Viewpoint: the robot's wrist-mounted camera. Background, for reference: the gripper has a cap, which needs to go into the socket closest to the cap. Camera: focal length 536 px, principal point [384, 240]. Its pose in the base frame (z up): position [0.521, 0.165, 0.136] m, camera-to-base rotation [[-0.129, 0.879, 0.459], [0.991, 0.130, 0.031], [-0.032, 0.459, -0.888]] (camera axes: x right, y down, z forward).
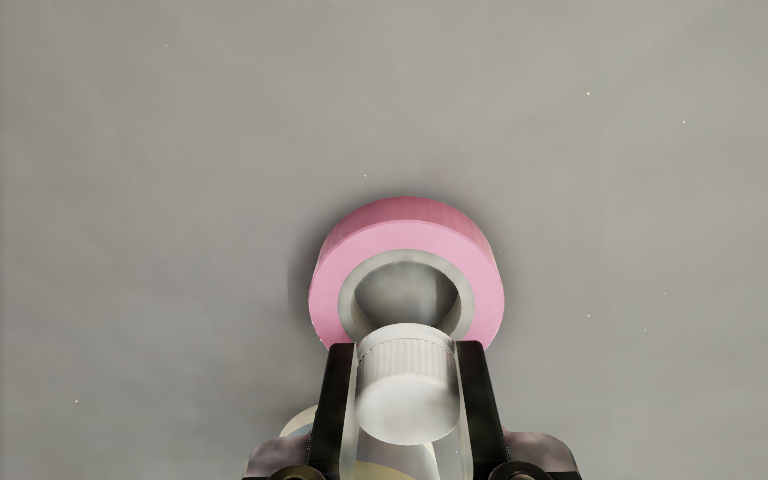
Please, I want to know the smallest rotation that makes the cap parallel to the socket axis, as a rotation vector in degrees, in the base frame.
[2, -7, 0]
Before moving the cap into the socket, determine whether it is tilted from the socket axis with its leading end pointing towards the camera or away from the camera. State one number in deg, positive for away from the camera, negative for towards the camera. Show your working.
If it were straight, the cap would be seen about 40° from end-on
It's seen about 48° from end-on
Its tail end leans 48 - 40 = 8° away from the camera, so its leading end points towards the camera
Answer: -8
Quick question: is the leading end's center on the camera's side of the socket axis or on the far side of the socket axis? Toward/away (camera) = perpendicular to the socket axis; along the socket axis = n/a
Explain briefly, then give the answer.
Leading end at [407, 360], socket at [405, 309]
Gap along the axis ≈ 9.8 mm
Pushed straight in, it lands at [406, 337]
Its miss has a component of 27.9 px away from the camera
Scale that way ≈ 3.04 px/mm
Offset = 27.9 / 3.04 = 9.2 mm
Answer: Far side
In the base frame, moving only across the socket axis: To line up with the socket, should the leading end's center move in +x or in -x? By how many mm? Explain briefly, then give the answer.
Move right ≈ -0.2 mm, along [-0.15, 0.99, 0.00]
Move away from the camera ≈ -9.2 mm, along [0.99, 0.15, 0.00]
x: -0.2 × -0.15 + -9.2 × 0.99 = -9.1 mm
Answer: 9.1 mm -x
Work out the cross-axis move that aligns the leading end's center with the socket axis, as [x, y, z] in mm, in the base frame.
[-9.0, -1.6, 0.0]
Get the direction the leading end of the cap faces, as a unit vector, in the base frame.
[-0.13, -0.03, -0.99]
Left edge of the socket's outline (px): [350, 309]
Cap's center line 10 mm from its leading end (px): [407, 392]
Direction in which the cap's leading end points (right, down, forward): [0.02, -0.57, 0.82]
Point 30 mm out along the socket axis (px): [406, 389]
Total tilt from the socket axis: 8°
